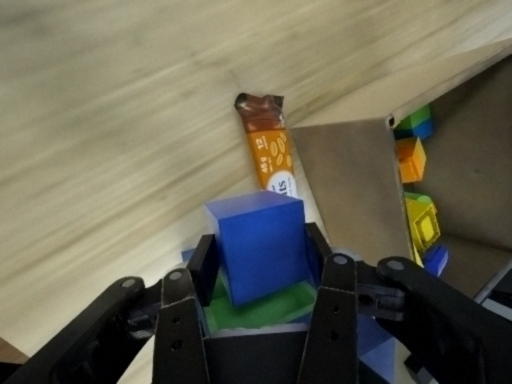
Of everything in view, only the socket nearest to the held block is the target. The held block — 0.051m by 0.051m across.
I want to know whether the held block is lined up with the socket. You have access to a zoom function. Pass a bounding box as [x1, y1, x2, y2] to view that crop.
[170, 140, 380, 350]
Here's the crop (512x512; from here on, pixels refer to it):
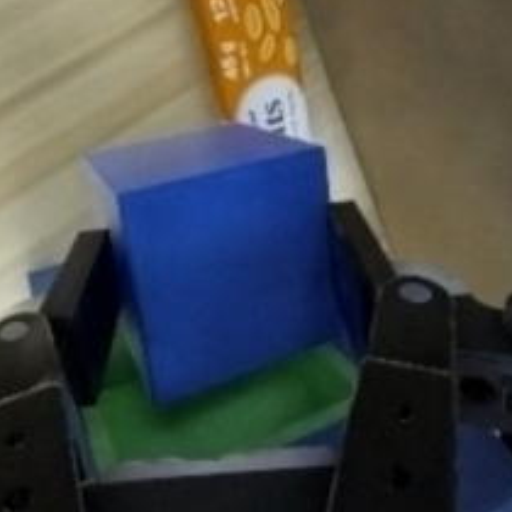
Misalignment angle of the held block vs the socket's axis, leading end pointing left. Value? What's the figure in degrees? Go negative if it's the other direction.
-0.4
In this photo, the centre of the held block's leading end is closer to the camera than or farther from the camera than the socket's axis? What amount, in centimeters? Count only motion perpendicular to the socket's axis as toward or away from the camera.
1.21 cm farther
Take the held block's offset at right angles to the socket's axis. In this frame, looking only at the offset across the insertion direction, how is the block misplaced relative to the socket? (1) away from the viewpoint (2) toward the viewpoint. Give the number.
1
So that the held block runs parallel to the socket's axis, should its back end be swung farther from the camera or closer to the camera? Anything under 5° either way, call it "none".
none
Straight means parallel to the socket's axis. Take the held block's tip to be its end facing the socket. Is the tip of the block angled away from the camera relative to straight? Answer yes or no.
no
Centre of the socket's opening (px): [205, 365]
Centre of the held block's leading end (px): [217, 323]
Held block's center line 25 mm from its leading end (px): [205, 241]
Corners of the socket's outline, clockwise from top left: [80, 343], [251, 284], [361, 392], [128, 499]
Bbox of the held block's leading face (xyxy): [111, 265, 345, 411]
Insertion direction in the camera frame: [0.12, 0.96, 0.25]
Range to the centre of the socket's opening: 15.5 cm
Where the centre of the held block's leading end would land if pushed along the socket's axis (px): [218, 334]
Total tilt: 3.8°
